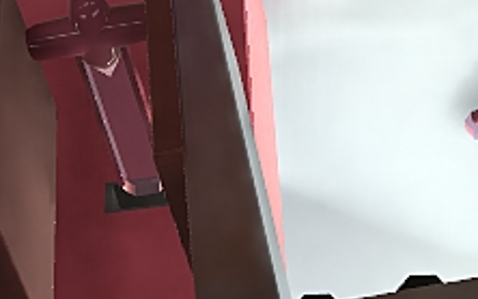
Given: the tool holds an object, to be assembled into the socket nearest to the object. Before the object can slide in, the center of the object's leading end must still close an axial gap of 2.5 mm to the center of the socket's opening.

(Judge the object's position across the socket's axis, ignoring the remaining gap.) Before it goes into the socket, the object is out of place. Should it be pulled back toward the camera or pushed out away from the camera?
Pushed out
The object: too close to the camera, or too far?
Too close
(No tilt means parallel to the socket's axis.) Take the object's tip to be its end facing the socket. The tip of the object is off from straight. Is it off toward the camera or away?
toward
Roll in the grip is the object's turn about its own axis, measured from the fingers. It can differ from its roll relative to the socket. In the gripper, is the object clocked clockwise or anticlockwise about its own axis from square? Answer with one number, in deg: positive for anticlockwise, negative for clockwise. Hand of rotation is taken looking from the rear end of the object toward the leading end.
-2
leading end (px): [147, 189]
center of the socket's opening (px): [143, 193]
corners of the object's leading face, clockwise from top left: [127, 188], [169, 180], [169, 190], [126, 198]
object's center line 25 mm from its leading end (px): [96, 34]
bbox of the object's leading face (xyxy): [126, 180, 169, 198]
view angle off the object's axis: 52°
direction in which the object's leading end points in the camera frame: [0.31, 0.80, 0.52]
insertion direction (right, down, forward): [0.29, 0.71, 0.65]
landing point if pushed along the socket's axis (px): [151, 201]
